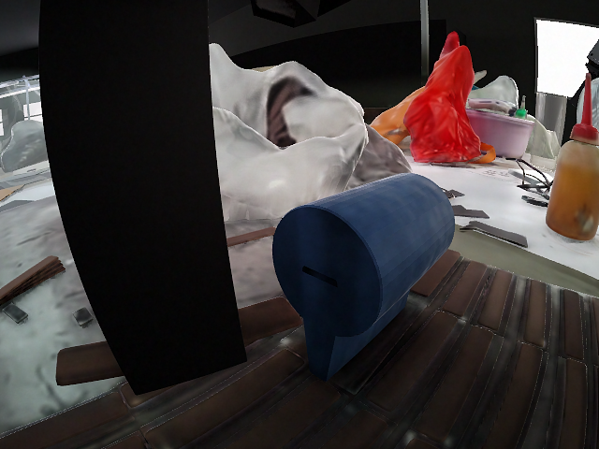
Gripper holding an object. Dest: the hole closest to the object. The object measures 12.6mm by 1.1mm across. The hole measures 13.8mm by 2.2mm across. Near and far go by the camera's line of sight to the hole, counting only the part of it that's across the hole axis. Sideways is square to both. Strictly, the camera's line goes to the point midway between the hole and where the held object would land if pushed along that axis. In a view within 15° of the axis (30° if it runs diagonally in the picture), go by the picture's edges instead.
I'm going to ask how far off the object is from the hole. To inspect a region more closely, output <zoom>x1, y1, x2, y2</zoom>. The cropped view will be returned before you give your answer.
<zoom>240, 210, 420, 390</zoom>
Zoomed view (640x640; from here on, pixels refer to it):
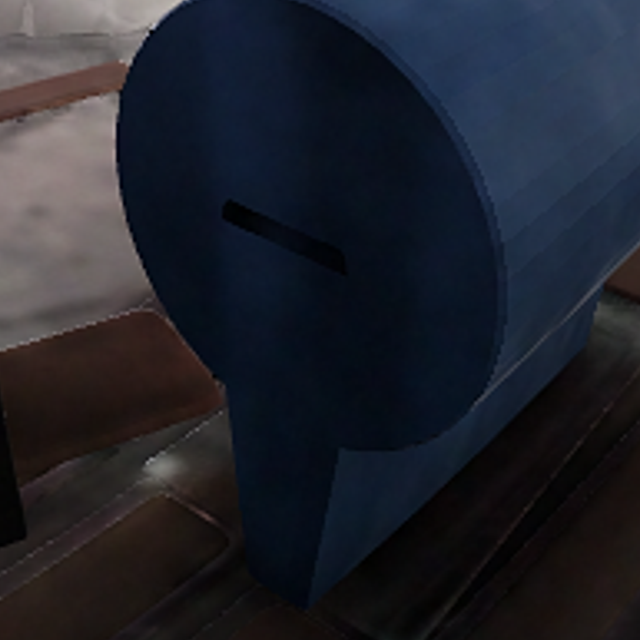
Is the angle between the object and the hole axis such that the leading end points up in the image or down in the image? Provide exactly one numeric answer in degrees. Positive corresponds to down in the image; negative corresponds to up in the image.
12
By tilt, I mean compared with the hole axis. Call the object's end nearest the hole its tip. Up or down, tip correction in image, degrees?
Up 12°
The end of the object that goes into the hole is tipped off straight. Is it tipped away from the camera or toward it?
toward
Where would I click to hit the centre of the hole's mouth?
[282, 235]
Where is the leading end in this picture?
[192, 349]
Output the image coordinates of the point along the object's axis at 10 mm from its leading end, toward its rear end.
[71, 386]
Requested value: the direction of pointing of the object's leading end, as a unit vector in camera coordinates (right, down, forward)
[0.87, -0.17, 0.46]
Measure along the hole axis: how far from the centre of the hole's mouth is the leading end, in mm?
12.3 mm
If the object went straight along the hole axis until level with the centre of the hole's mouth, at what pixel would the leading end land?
[296, 284]
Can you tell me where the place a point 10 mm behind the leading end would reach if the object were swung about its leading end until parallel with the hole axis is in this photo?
[92, 409]
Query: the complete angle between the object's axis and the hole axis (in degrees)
17°
